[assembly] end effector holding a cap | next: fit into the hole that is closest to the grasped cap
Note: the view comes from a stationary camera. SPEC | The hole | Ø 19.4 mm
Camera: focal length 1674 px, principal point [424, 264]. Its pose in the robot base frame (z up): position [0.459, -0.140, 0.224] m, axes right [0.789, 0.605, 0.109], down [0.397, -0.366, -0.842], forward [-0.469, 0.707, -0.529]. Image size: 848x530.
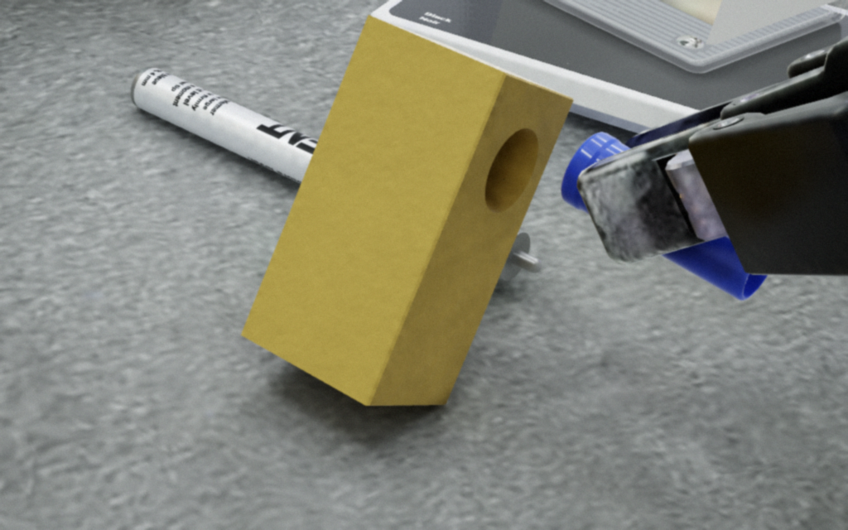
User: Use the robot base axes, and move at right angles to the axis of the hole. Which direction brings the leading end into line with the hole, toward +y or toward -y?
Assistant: -y

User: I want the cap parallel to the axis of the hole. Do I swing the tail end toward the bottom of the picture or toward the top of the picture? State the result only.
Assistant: Up

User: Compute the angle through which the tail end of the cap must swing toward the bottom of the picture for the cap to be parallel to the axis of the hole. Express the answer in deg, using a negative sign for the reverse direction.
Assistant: -5

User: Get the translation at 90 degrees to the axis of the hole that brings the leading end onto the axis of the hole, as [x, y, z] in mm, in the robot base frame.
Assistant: [0.0, -13.0, -0.4]

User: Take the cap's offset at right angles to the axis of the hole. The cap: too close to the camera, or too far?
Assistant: Too far

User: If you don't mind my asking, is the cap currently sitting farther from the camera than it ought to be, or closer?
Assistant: farther

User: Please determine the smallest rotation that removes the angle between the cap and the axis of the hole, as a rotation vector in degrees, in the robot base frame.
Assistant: [0, -7, 0]

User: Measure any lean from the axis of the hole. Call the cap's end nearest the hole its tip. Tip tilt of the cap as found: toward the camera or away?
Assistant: As found, the tip is tilted 4° toward the camera.

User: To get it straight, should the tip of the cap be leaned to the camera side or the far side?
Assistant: Lean it 4° to the far side.

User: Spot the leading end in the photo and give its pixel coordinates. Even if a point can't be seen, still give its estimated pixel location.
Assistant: [582, 165]

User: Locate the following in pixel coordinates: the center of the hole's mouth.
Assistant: [511, 170]

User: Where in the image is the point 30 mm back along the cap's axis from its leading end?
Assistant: [699, 232]

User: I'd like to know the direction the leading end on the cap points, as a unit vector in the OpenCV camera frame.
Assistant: [-0.77, -0.49, 0.40]

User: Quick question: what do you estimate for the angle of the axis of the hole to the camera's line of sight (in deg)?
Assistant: 63°

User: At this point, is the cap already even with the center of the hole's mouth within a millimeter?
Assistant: No

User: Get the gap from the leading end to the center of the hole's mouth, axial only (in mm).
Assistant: 9.6 mm

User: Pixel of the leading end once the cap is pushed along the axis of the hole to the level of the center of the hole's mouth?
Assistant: [545, 149]

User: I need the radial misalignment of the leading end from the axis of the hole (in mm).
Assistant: 13.0 mm
